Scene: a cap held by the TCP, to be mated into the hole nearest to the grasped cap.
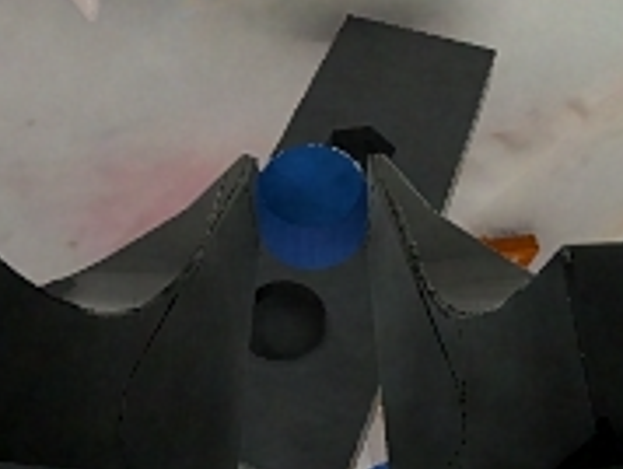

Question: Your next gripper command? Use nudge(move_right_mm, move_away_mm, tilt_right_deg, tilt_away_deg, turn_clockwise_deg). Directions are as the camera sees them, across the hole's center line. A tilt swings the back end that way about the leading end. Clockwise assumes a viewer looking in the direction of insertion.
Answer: nudge(-10.0, 7.9, 0, 0, 0)
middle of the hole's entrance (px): (281, 320)
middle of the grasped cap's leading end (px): (313, 221)
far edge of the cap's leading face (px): (306, 178)
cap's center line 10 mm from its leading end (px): (311, 192)
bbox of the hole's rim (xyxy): [237, 280, 327, 361]
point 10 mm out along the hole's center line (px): (278, 302)
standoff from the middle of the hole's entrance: 56.3 mm
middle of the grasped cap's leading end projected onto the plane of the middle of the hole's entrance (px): (324, 342)
